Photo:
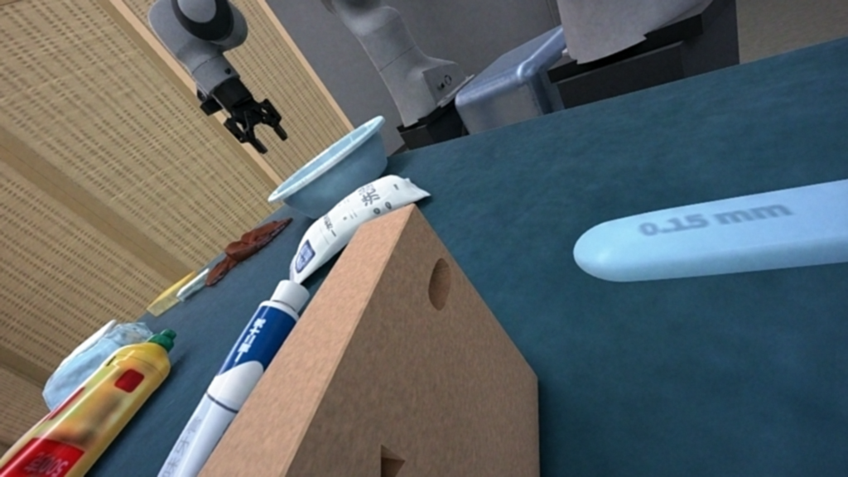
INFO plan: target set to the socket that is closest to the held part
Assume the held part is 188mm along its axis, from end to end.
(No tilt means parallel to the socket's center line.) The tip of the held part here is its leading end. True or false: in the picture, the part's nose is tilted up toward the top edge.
True
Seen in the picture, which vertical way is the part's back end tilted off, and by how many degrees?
Down, 7°
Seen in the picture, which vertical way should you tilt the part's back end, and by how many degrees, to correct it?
Up, 7°
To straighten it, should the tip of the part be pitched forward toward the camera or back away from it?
The tip should be pitched back away from the camera.
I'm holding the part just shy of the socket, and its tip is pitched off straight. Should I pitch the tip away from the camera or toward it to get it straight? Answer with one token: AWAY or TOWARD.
AWAY
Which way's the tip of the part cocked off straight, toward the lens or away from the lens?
Toward
